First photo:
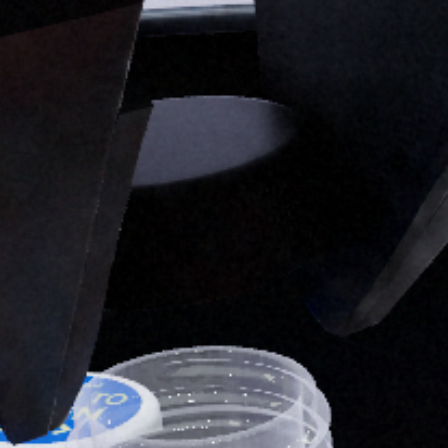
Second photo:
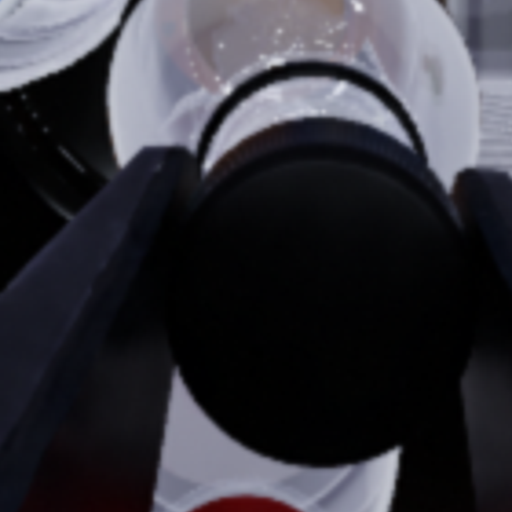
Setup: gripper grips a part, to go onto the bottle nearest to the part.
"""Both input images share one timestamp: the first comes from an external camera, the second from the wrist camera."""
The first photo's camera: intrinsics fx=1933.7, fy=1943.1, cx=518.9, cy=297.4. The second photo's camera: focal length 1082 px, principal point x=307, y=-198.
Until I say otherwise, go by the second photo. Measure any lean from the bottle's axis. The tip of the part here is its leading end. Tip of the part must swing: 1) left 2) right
1
